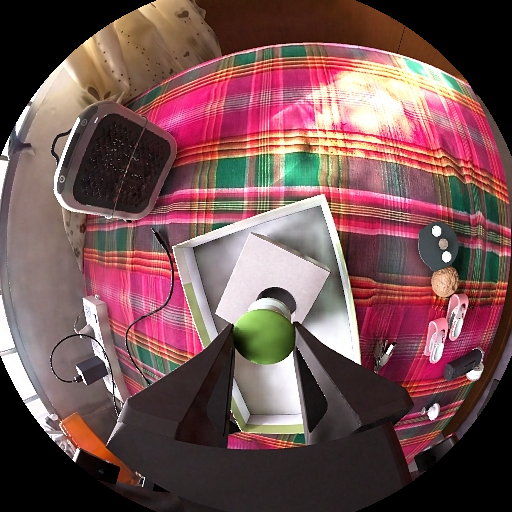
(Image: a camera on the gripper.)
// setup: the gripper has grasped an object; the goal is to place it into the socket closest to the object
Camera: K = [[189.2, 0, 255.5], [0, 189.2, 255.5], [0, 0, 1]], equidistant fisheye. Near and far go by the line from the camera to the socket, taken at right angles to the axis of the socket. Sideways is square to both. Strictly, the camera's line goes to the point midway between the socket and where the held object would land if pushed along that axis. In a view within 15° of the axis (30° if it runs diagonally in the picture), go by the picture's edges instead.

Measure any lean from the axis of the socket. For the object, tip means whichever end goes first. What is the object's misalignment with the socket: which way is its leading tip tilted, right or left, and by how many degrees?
Left, 7 degrees
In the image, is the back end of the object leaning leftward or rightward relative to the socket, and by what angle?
Rightward, 7°
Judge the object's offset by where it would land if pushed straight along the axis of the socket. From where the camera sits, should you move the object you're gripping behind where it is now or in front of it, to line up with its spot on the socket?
In front
